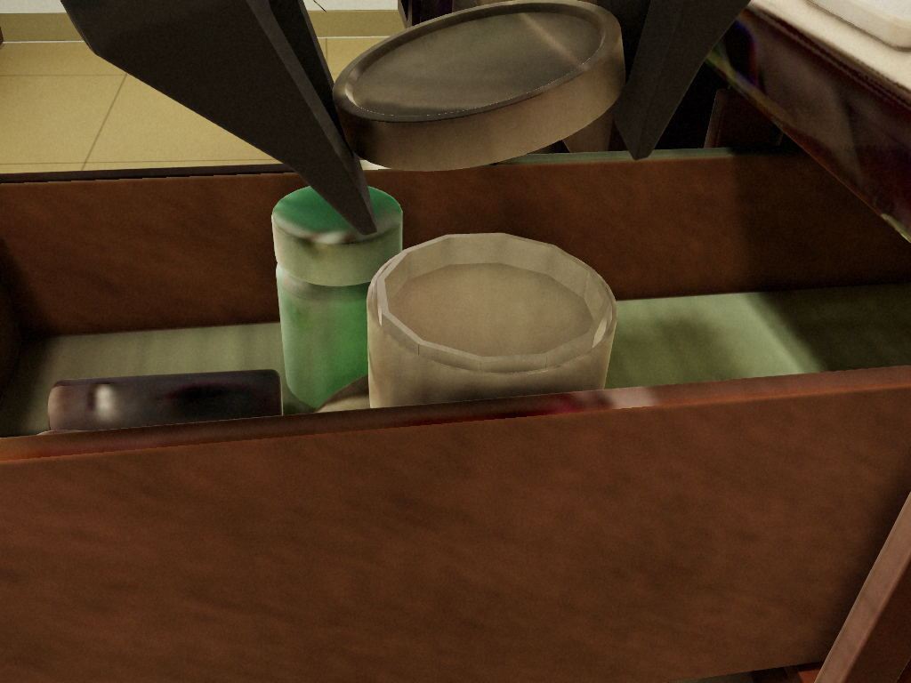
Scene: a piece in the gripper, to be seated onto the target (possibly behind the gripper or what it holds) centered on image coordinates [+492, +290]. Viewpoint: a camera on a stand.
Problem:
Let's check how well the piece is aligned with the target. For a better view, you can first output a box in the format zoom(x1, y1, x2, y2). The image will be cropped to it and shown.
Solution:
zoom(200, 0, 750, 550)
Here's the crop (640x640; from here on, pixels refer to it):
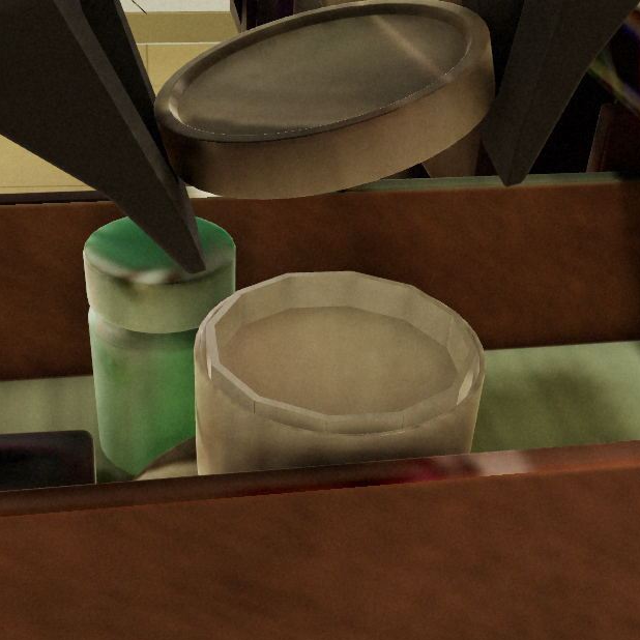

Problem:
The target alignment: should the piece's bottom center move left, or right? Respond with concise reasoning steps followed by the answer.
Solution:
Bottom at (328, 116), target at (340, 337)
Gap along the axis ≈ 34.9 mm
Pushed straight on, it lands at (317, 303)
Its miss has a component of 25.5 px left
Scale that way ≈ 5.68 px/mm
Offset = 25.5 / 5.68 = 4.5 mm
So: Right

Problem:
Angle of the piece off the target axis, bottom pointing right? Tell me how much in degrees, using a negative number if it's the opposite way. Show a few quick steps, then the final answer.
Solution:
Bottom at (328, 116)
10 mm back along its center line: (315, 56)
If it were straight, that would be at (332, 54)
The difference has a component of 16.9 px left
At about 6.48 px/mm, that's 16.9 / 6.48 = 2.6 mm
Its upper end leans asin(2.6 / 10) = 15° that way, so its bottom points right
So: 15

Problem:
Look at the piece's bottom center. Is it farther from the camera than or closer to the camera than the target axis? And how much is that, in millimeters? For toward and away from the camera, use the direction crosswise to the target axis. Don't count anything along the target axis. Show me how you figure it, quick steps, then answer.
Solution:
Bottom at (328, 116), target at (340, 337)
Gap along the axis ≈ 34.9 mm
Pushed straight on, it lands at (317, 303)
Its miss has a component of 33.1 px farther from the camera
Scale that way ≈ 3.06 px/mm
Offset = 33.1 / 3.06 = 10.8 mm
So: 10.8 mm farther

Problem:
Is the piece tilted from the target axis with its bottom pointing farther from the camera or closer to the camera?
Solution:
Farther

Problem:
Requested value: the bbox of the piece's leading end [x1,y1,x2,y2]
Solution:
[170, 49, 495, 199]

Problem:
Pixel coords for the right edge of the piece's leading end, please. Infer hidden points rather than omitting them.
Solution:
(495, 85)

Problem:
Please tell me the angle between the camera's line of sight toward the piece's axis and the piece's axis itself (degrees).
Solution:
68

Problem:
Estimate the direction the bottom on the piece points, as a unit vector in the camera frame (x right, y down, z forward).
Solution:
[0.22, 0.77, 0.60]

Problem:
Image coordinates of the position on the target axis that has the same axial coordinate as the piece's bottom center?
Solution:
(355, 145)

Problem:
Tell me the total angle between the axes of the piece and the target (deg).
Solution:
15
